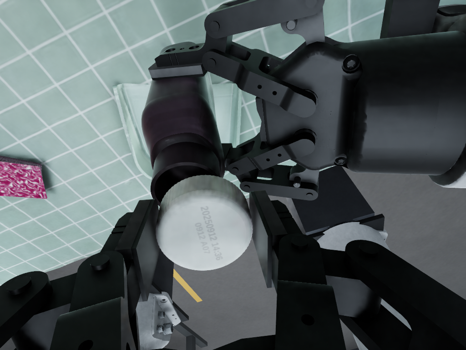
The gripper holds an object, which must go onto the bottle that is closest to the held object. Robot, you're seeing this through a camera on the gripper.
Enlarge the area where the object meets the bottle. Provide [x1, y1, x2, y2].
[120, 160, 300, 340]
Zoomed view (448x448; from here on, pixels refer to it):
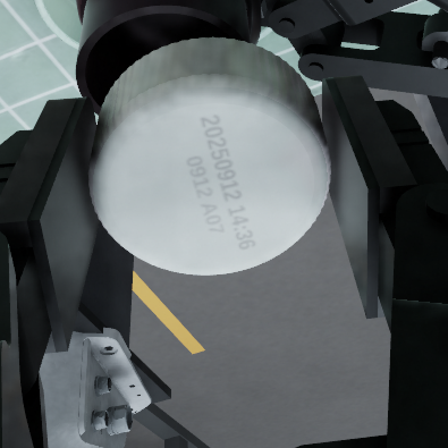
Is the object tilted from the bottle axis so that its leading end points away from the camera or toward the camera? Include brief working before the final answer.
If it were straight, the object would be seen about 47° from end-on
It's seen about 34° from end-on
Its tail end leans 47 - 34 = 13° toward the camera, so its leading end points away from the camera
Answer: Away
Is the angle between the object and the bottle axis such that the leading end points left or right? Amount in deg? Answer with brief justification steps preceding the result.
Leading end at (210, 135)
10 mm back along its center line: (211, 167)
If it were straight, that would be at (213, 177)
The difference has a component of 1.3 px left
At about 5.71 px/mm, that's 1.3 / 5.71 = 0.2 mm
Its tail end leans asin(0.2 / 10) = 1° that way, so its leading end points right
Answer: Right, 1°
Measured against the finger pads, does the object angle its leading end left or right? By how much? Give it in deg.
Left, 1°
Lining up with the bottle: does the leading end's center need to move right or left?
Left
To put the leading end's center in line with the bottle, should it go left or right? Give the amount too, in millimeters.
Left, 8.2 mm
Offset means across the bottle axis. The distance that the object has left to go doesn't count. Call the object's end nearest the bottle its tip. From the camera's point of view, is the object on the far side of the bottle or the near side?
The far side
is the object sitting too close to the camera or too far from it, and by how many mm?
too far from the camera, 3.5 mm
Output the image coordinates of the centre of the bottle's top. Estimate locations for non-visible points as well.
(166, 76)
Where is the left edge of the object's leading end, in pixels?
(97, 138)
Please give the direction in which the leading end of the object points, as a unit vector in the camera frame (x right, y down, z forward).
[-0.11, -0.44, 0.89]
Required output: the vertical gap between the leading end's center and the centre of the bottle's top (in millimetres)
12.9 mm
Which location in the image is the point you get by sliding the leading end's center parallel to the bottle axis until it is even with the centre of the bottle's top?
(208, 88)
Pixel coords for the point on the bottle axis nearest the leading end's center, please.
(165, 124)
